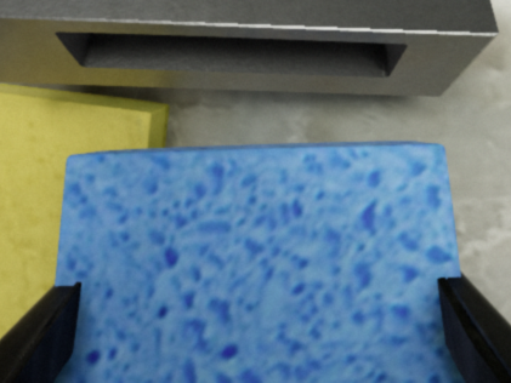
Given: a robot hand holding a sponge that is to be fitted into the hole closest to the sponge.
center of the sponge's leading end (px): (258, 143)
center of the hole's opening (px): (234, 56)
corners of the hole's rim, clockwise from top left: (52, 30), (409, 43), (388, 77), (80, 67)
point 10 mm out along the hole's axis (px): (231, 95)
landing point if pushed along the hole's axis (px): (262, 60)

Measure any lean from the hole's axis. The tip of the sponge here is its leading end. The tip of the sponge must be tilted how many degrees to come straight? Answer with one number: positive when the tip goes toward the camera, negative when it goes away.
-16°

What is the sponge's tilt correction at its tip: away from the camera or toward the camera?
The tip needs 16° away from the camera.

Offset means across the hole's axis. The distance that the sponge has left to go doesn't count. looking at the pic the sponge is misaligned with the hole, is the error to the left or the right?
to the right

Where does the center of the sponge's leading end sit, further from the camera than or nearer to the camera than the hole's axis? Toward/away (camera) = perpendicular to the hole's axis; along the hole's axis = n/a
further

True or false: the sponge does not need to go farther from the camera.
True

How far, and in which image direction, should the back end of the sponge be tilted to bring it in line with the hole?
4° to the left
